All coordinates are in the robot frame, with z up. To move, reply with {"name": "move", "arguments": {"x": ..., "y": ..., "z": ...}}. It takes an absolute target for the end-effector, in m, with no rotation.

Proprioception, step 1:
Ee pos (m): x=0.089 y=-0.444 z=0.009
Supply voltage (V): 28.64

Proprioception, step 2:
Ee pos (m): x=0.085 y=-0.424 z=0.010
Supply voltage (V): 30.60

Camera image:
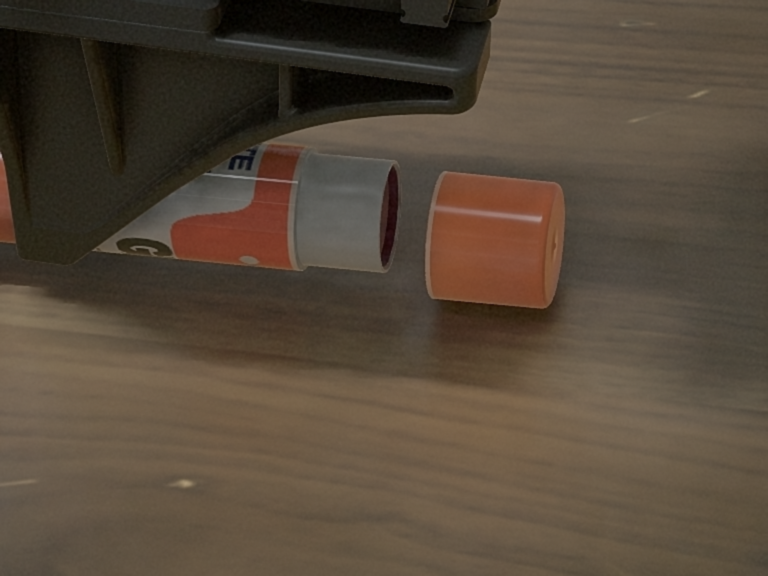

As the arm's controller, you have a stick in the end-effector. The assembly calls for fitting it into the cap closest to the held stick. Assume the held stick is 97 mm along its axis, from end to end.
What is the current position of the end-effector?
x=0.085 y=-0.424 z=0.010

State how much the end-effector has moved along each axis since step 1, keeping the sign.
x=-0.004 y=0.020 z=0.001
